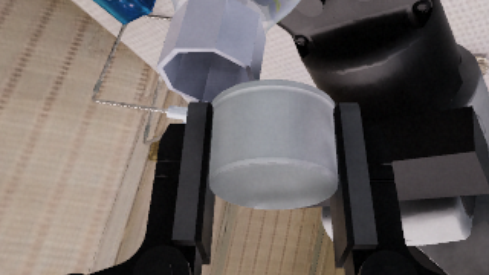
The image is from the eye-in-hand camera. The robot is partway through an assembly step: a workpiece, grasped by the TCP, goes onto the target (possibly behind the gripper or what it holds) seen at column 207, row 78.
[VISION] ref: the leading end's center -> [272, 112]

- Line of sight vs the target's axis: 57.1°
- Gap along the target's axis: 0.3 cm
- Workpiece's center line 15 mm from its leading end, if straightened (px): [265, 163]
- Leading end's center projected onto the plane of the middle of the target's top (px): [273, 104]

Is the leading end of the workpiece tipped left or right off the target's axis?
Left

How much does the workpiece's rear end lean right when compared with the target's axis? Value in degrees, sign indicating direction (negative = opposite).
7.4

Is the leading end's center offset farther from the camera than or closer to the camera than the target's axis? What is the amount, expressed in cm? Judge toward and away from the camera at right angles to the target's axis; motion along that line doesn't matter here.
0.7 cm farther

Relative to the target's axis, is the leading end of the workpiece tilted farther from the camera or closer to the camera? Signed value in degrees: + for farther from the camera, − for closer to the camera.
-0.5
